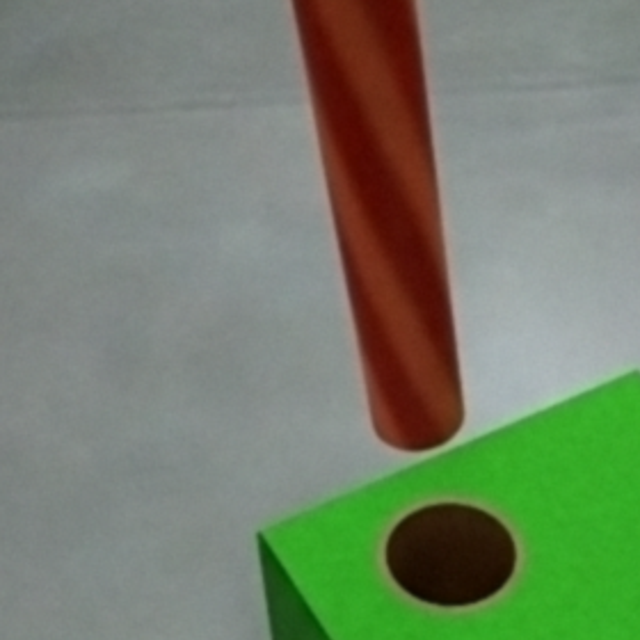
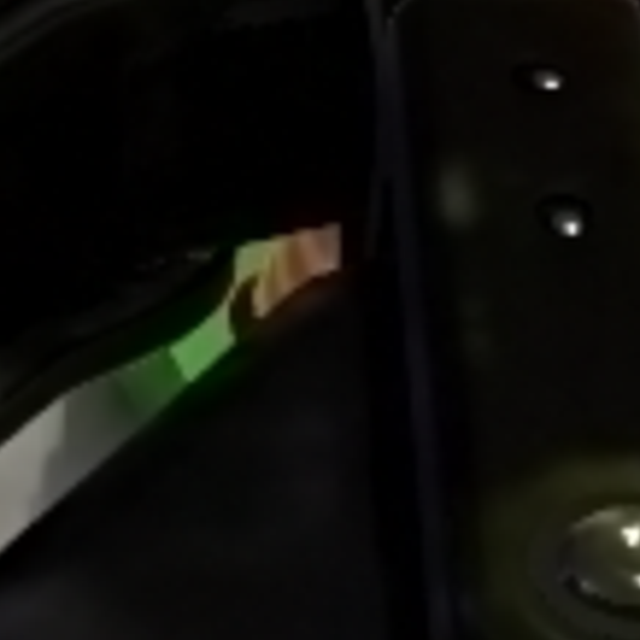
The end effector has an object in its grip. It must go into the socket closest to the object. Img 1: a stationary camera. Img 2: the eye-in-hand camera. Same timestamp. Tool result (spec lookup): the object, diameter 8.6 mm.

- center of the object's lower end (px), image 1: [419, 421]
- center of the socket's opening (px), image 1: [450, 553]
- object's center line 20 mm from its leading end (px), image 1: [391, 239]
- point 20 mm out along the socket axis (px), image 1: [456, 421]
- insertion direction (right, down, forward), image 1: [-0.02, 0.59, 0.80]
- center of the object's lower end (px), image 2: [283, 300]
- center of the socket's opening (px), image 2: [275, 315]
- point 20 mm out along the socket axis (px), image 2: [307, 295]
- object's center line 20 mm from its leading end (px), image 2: [300, 267]
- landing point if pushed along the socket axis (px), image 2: [251, 320]
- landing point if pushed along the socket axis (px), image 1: [417, 559]
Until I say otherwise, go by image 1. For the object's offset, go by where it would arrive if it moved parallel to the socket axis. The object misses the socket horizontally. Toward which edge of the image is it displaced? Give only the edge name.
left
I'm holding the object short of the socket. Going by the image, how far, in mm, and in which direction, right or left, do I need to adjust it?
3 mm, right
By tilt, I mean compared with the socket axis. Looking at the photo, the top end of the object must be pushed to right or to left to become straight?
right
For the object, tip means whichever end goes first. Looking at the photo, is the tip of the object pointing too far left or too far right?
It's pointing too far right.
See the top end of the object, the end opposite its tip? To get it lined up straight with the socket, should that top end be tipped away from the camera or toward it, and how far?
Toward the camera, 3 degrees.
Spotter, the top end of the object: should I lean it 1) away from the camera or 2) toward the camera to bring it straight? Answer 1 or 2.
2
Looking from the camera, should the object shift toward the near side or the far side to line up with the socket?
Far side
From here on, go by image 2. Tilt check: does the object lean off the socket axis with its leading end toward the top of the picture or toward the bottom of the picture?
down
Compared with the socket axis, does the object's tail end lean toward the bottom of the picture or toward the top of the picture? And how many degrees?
4° up
